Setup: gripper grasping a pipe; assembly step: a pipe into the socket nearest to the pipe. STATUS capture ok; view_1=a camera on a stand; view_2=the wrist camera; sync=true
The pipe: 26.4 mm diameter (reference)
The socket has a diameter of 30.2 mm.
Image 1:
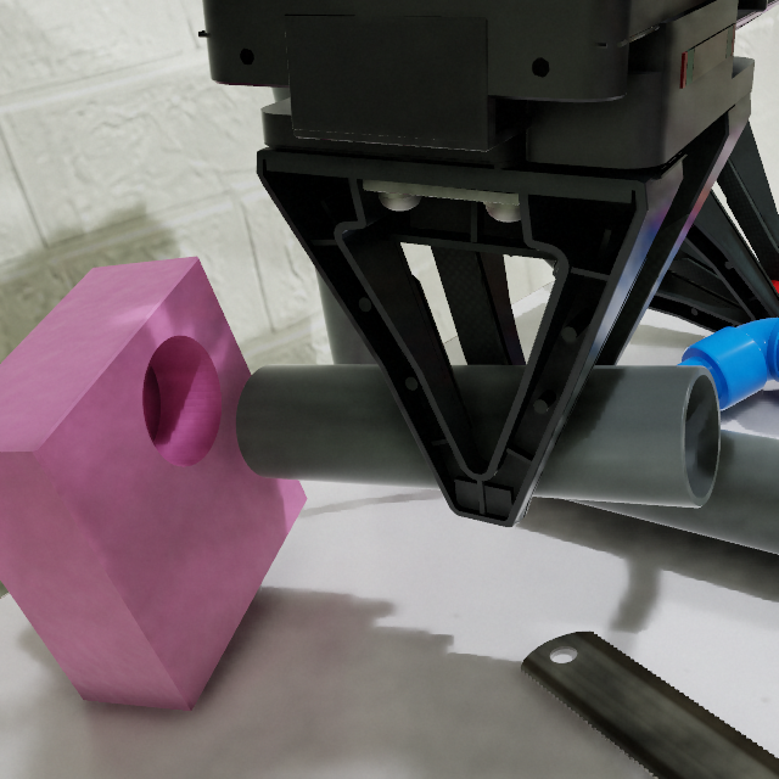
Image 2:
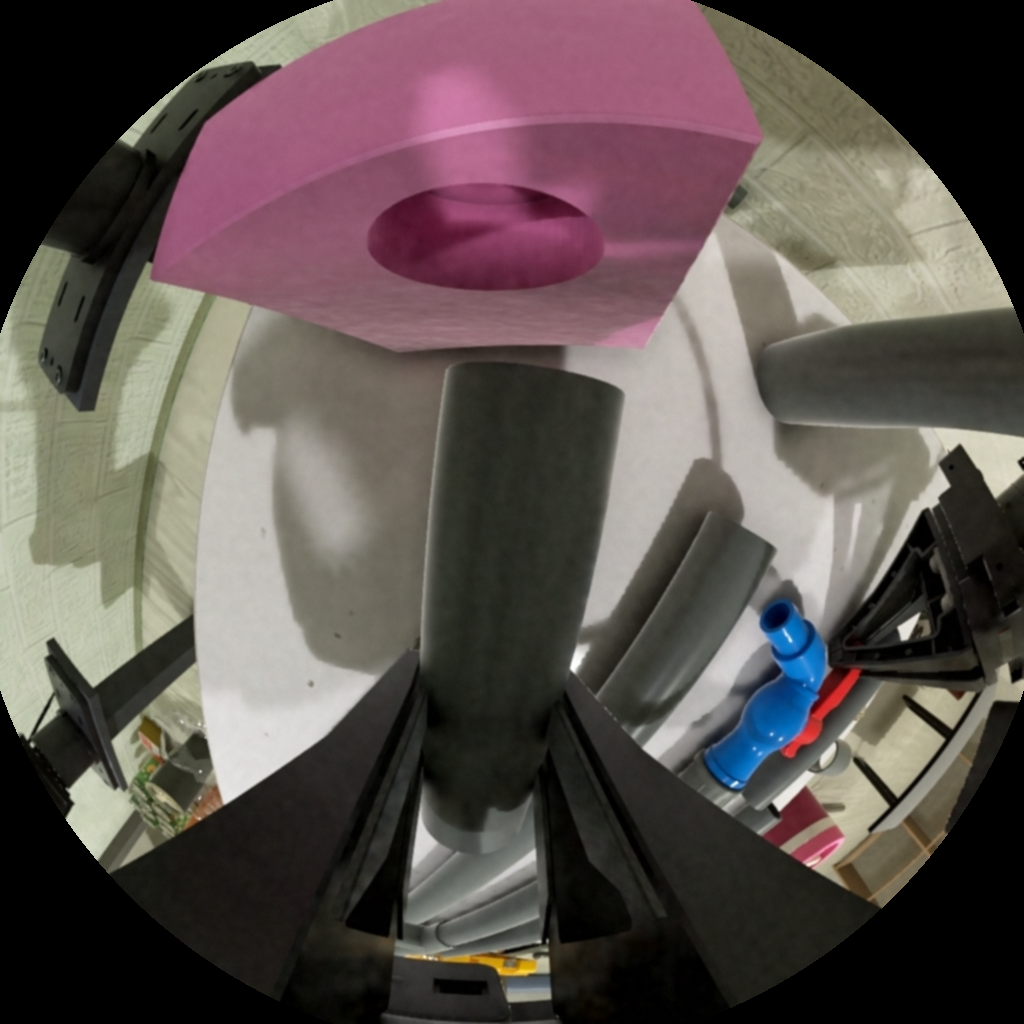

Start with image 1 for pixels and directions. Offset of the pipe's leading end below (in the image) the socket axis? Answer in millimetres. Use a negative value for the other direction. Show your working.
Leading end at (271, 421), socket at (184, 401)
Gap along the axis ≈ 16.4 mm
Pushed straight in, it lands at (212, 423)
Its miss has a component of 23.1 px toward the bottom of the picture
Scale that way ≈ 4.27 px/mm
Offset = 23.1 / 4.27 = 5.4 mm
Final answer: 5.4
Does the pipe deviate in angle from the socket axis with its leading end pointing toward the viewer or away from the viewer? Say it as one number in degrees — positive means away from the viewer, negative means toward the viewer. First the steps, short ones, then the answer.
Leading end at (271, 421)
50 mm back along its center line: (462, 428)
If it were straight, that would be at (472, 414)
The difference has a component of 8.5 px toward the viewer
At about 1.75 px/mm, that's 8.5 / 1.75 = 4.9 mm
Its rear end leans asin(4.9 / 50) = 6° that way, so its leading end points away from the viewer
Final answer: 6
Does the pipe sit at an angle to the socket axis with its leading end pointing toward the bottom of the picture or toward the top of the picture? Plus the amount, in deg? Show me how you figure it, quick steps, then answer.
Leading end at (271, 421)
50 mm back along its center line: (462, 428)
If it were straight, that would be at (472, 414)
The difference has a component of 12.9 px toward the bottom of the picture
At about 4.75 px/mm, that's 12.9 / 4.75 = 2.7 mm
Its rear end leans asin(2.7 / 50) = 3° that way, so its leading end points toward the top of the picture
Final answer: Up, 3°
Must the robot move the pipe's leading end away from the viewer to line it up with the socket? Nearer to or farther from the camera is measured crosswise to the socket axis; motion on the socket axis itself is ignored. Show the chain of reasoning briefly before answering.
Image 1: leading end at (271, 421), socket at (184, 401)
Image 2: leading end at (536, 381), socket at (485, 250)
Let g be the gap along the axis, d the offset away from image 1's camera, and s the offset downward in image 1
s ≈ 5.4 mm
In image 1 it looks 19.6 mm out along the axis: 0.81 g + 0.59 d - 0.01 s = 19.6
In image 2 it looks 8.3 mm across the axis (right is positive): 0.94 d - 0.35 s = 8.3
Solving: g = 16.4 mm, d = 10.8 mm
Final answer: No
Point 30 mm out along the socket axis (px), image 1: (297, 396)
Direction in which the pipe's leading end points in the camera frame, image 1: [-0.86, -0.01, 0.52]
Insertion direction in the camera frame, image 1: [-0.90, 0.04, 0.43]
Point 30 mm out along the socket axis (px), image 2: (477, 478)
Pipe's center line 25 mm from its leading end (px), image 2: (512, 544)
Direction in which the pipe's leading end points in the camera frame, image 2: [0.14, -0.97, -0.22]
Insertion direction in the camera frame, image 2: [0.03, -0.98, -0.21]
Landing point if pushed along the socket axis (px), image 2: (538, 279)
